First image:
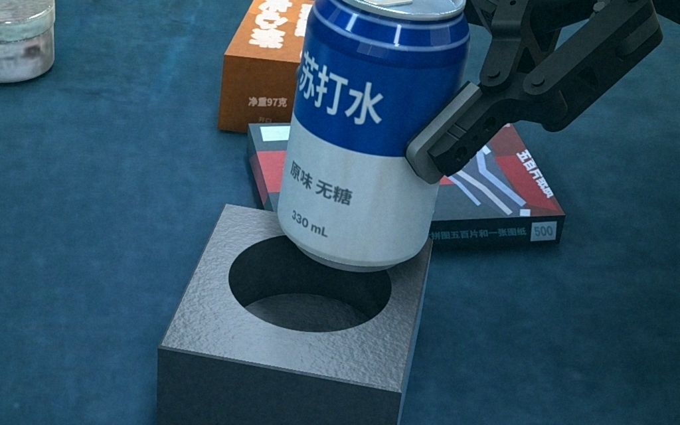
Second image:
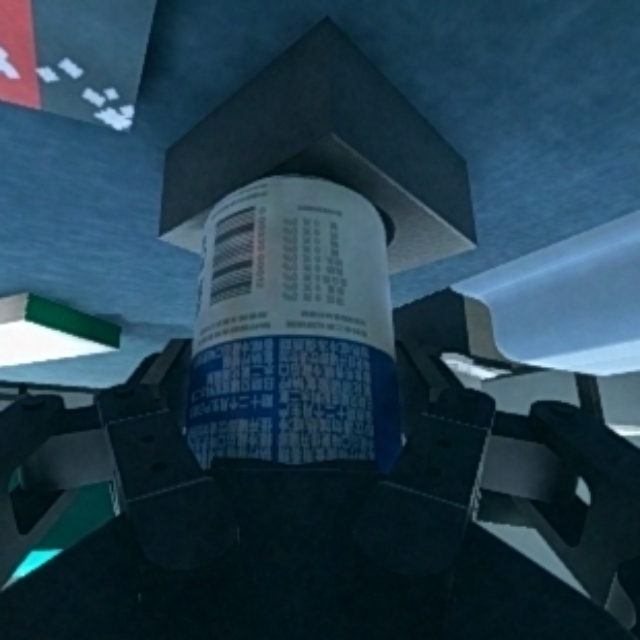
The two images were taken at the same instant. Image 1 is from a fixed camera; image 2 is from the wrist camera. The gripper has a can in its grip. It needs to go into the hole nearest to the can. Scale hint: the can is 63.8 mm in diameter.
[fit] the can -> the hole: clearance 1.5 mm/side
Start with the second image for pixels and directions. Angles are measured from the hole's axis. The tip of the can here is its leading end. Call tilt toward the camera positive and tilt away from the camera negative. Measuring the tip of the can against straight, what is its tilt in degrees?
-6°

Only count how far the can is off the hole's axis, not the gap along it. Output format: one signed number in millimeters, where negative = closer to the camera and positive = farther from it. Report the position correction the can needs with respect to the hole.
26.3

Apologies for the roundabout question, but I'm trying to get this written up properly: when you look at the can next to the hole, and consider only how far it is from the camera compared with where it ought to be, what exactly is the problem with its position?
It's too close to the camera

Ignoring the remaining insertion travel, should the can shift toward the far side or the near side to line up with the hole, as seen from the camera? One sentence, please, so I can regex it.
It should shift toward the far side.

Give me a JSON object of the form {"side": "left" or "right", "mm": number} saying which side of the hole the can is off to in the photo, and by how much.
{"side": "left", "mm": 7.8}

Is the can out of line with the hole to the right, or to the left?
left

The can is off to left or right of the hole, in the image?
Left
